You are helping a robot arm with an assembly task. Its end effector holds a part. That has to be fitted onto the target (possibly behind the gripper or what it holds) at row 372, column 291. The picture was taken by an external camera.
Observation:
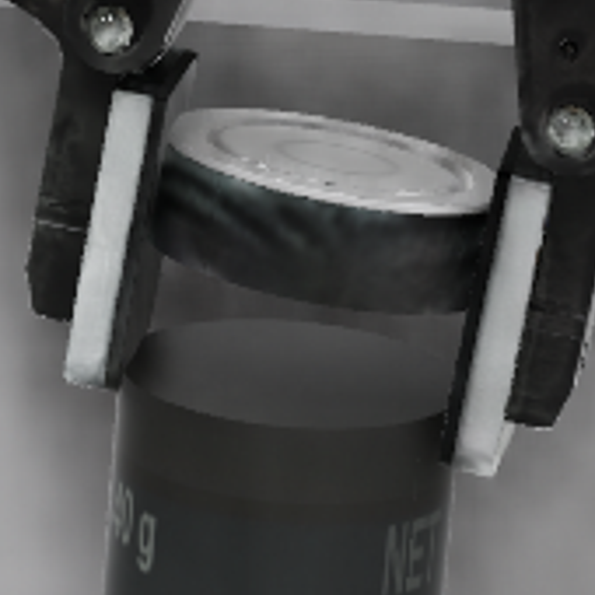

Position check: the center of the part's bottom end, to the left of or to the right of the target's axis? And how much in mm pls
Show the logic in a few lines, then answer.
Lower end at (316, 263), target at (291, 372)
Gap along the axis ≈ 13.3 mm
Pushed straight on, it lands at (307, 372)
Its miss has a component of 15.3 px to the right
Scale that way ≈ 8.62 px/mm
Offset = 15.3 / 8.62 = 1.8 mm
Answer: right, 1.8 mm

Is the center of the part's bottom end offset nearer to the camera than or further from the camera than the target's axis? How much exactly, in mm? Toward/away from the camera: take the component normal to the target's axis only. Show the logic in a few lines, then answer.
Lower end at (316, 263), target at (291, 372)
Gap along the axis ≈ 13.3 mm
Pushed straight on, it lands at (307, 372)
Its miss has a component of 1.0 px further from the camera
Scale that way ≈ 2.66 px/mm
Offset = 1.0 / 2.66 = 0.4 mm
Answer: further, 0.4 mm

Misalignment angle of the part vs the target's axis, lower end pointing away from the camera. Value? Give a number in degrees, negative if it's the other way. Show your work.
Lower end at (316, 263)
10 mm back along its center line: (332, 180)
If it were straight, that would be at (323, 180)
The difference has a component of 1.7 px further from the camera
At about 2.45 px/mm, that's 1.7 / 2.45 = 0.7 mm
Its top leans asin(0.7 / 10) = 4° that way, so its lower end points nearer to the camera
Answer: -4

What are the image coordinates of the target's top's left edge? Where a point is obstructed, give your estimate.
(118, 358)

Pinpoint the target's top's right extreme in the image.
(465, 387)

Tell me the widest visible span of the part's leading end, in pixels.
347 px

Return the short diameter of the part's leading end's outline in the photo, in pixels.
79 px

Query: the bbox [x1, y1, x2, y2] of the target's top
[118, 318, 465, 429]

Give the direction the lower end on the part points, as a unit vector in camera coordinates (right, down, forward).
[-0.19, 0.96, 0.19]

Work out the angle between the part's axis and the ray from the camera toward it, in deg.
77°
